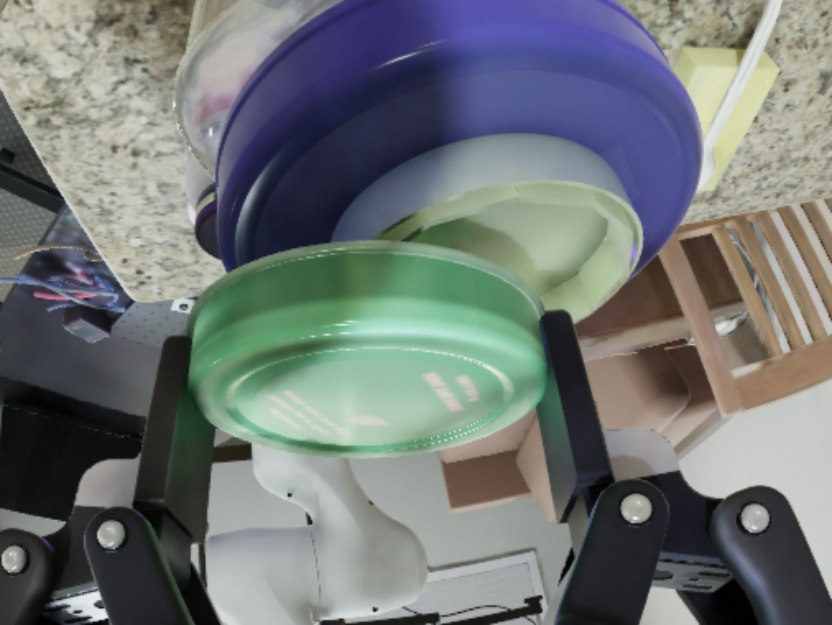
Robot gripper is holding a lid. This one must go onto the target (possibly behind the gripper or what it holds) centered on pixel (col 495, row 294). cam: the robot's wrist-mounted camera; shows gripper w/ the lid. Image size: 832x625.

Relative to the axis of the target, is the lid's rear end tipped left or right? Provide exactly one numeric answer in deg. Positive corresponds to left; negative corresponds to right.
6
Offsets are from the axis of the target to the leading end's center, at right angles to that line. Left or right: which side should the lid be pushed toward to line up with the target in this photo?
right
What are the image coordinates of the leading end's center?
[367, 344]
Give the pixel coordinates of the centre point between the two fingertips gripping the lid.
[367, 328]
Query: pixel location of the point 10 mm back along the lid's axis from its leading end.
[368, 389]
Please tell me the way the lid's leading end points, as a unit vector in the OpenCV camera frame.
[-0.07, -0.78, 0.62]
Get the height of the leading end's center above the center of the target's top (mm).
5.8 mm
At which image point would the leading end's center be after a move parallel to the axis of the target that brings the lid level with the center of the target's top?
[363, 319]
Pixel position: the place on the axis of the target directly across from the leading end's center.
[502, 318]
